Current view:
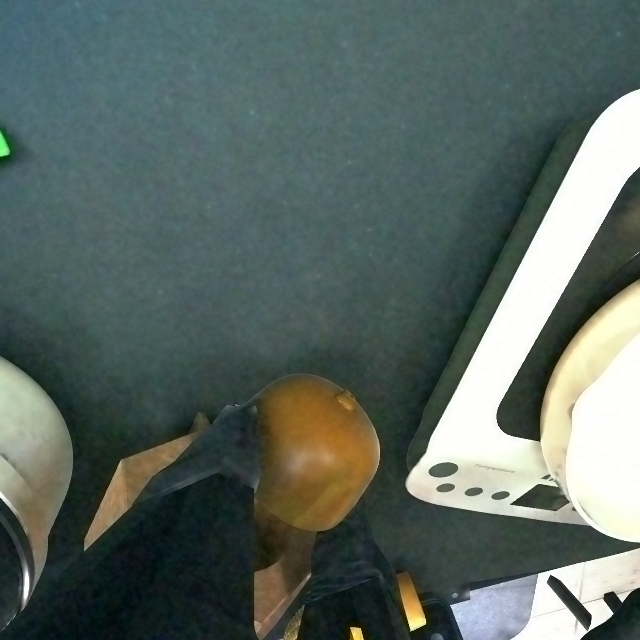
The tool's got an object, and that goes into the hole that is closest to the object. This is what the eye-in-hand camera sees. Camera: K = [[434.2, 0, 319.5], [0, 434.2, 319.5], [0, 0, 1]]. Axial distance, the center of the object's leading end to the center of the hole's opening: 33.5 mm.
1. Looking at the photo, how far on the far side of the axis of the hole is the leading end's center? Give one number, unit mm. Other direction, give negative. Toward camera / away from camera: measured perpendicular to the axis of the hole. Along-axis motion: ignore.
-9

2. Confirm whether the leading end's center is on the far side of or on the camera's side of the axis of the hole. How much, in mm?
Camera's side, 9 mm

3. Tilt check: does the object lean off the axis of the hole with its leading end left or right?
Left

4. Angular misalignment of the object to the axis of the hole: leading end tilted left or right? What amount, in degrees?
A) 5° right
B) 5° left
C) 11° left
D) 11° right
C

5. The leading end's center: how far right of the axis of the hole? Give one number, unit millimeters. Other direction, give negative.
9
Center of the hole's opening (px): (227, 506)
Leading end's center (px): (286, 466)
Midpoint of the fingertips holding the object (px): (292, 453)
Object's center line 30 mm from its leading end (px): (350, 401)
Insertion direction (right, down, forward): [-0.47, 0.83, 0.31]
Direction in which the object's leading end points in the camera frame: [-0.64, 0.72, 0.27]
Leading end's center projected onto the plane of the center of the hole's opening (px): (240, 539)
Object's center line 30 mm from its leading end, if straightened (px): (333, 390)
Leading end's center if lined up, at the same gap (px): (269, 436)
